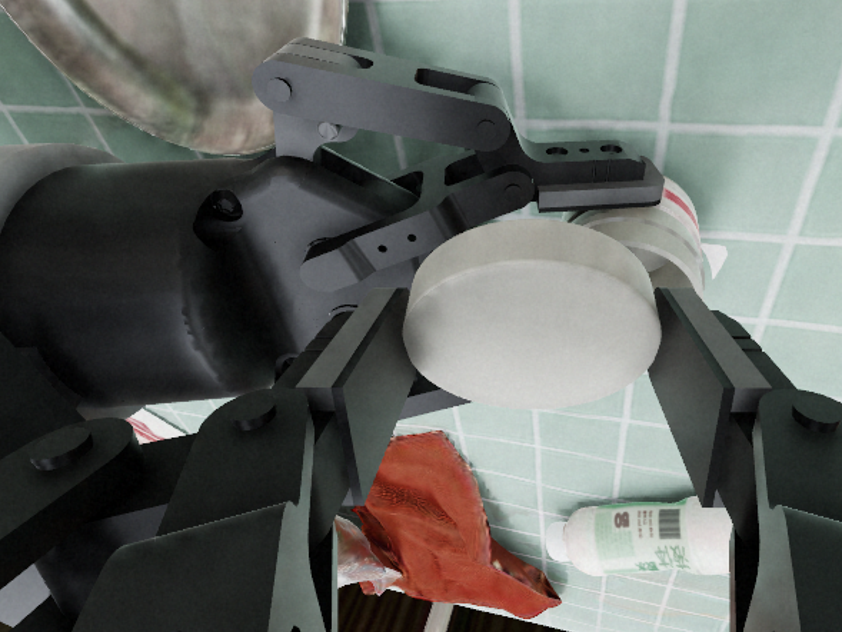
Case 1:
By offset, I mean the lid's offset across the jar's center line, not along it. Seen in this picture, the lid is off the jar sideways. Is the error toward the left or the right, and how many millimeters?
Toward the left, 22.2 mm

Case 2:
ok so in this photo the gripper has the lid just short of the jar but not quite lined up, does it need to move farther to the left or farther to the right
farther to the right

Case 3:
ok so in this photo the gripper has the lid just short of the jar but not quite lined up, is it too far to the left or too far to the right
too far to the left

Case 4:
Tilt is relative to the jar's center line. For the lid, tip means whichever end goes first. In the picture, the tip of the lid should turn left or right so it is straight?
right

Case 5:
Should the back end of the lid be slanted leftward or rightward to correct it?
It should be slanted leftward.

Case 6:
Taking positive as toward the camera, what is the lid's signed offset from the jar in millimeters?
+20.6 mm

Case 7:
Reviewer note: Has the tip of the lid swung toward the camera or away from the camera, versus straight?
The tip has swung 9° toward the camera.

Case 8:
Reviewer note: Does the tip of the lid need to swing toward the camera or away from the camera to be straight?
The tip needs to swing 9° away from the camera.
